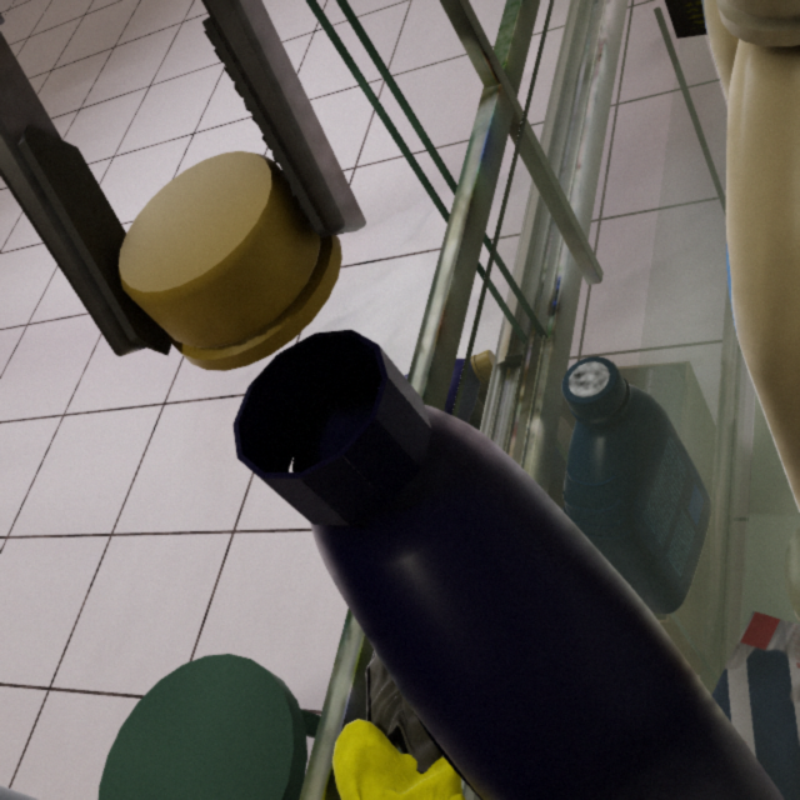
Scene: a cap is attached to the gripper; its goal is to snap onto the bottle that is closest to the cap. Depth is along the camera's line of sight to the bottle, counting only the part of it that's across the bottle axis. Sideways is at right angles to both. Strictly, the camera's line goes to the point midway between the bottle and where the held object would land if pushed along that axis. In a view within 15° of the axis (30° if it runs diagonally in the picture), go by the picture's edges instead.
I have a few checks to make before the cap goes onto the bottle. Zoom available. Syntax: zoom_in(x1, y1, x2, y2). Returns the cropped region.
zoom_in(80, 80, 530, 530)
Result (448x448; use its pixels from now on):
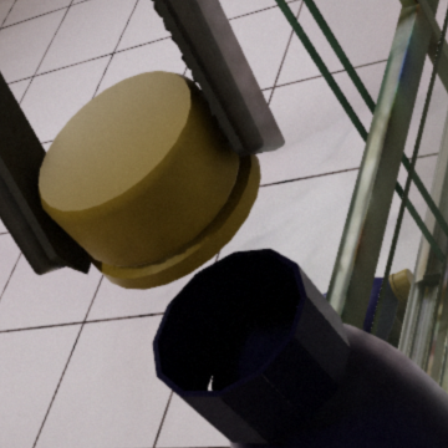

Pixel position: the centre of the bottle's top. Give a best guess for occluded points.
(226, 319)

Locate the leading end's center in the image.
(176, 209)

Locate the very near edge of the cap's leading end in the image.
(218, 253)

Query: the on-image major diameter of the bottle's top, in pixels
177 px

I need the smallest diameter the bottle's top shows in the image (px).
116 px

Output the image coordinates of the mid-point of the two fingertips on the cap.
(162, 205)

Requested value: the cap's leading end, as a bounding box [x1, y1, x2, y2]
[96, 135, 261, 289]

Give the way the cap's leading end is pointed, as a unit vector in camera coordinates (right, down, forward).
[0.46, 0.55, 0.70]

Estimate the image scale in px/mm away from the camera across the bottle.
3.0

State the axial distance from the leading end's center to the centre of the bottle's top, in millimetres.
11.2 mm

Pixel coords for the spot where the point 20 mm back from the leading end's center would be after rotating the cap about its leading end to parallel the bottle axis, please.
(125, 152)

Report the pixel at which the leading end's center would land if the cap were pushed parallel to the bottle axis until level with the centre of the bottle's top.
(202, 238)

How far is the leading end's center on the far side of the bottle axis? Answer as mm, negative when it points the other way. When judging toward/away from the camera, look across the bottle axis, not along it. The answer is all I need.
28.3
